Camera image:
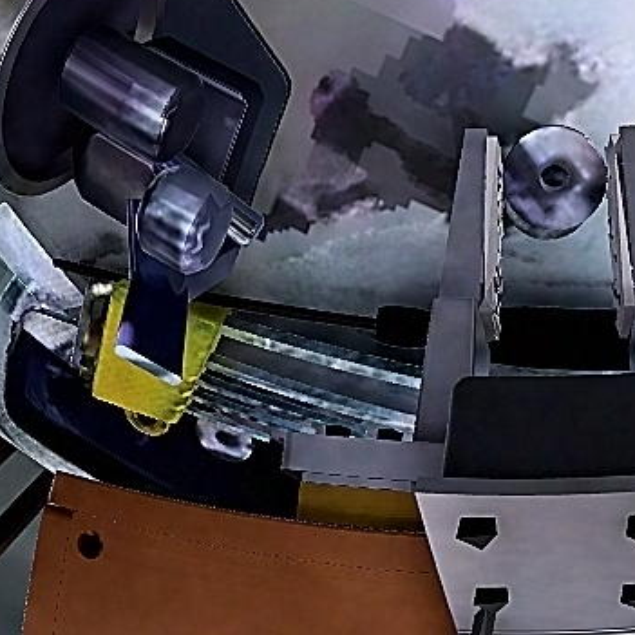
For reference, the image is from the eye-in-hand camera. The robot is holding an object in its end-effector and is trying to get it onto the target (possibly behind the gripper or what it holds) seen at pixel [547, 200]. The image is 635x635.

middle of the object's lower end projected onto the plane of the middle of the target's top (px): (553, 148)
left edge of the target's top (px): (503, 200)
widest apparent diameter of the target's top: 87 px
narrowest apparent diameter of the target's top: 81 px
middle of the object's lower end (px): (554, 173)
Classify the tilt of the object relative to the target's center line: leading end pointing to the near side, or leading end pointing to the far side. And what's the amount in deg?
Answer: 9° to the far side
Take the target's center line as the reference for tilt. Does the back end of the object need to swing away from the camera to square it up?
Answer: Yes
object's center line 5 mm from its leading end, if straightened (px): (554, 180)
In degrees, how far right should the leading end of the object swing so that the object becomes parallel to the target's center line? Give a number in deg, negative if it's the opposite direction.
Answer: 0
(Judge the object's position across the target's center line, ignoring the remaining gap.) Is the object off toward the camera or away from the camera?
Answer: toward the camera
